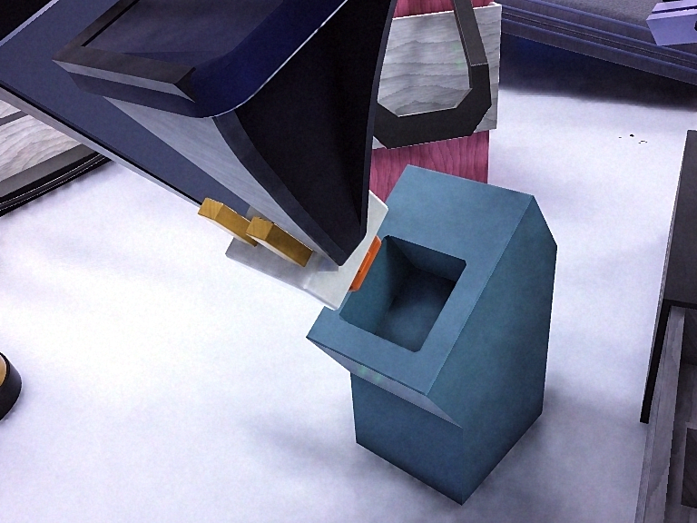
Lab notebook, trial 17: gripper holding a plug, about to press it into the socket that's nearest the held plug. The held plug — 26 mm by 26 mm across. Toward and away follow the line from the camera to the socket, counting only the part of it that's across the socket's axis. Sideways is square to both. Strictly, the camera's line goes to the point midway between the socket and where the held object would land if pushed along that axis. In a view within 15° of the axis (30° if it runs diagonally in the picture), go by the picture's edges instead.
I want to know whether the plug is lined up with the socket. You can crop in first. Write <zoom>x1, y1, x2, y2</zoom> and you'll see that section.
<zoom>190, 70, 510, 390</zoom>
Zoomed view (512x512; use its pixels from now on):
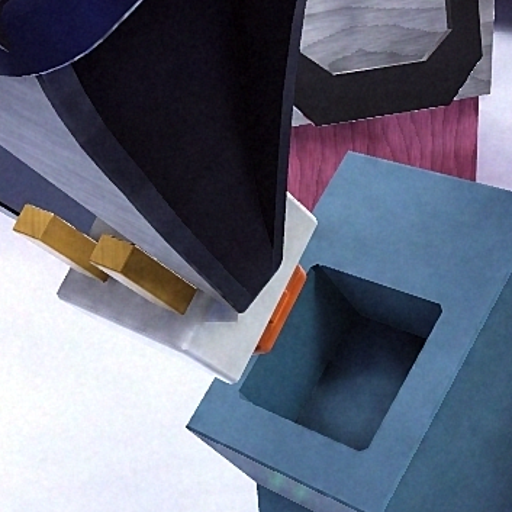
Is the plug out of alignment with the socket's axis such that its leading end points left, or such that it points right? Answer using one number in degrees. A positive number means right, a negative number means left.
6
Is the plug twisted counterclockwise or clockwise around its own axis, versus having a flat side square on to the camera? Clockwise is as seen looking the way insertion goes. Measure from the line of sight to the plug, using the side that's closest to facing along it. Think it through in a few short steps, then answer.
Across its leading end, its midline runs from (211, 341) to (259, 247)
Square to the camera, that would run from (203, 337) to (267, 250)
So it's rolled about 12° counterclockwise
So: Counterclockwise
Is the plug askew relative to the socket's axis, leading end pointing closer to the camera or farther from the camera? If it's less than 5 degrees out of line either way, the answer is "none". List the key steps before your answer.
Leading end at (235, 294)
10 mm back along its center line: (199, 268)
If it were straight, that would be at (203, 261)
The difference has a component of 2.7 px closer to the camera
At about 5.1 px/mm, that's 2.7 / 5.1 = 0.5 mm
Its back end leans asin(0.5 / 10) = 3° that way, so its leading end points farther from the camera
So: none
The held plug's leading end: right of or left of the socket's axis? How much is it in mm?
Left, 5.4 mm
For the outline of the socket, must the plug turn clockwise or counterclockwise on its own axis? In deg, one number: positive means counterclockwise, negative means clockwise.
0
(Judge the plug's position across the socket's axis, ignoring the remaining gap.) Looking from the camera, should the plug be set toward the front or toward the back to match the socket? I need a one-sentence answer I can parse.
It should be set toward the front.
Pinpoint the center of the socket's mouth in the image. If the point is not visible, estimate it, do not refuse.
(337, 352)
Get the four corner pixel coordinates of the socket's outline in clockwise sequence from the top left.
(313, 262), (445, 305), (364, 454), (235, 396)
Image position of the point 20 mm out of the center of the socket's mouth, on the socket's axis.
(284, 294)
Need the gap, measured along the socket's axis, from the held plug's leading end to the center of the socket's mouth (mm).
22.9 mm
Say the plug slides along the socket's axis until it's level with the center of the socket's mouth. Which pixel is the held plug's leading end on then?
(299, 359)
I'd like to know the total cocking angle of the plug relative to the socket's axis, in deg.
7 degrees
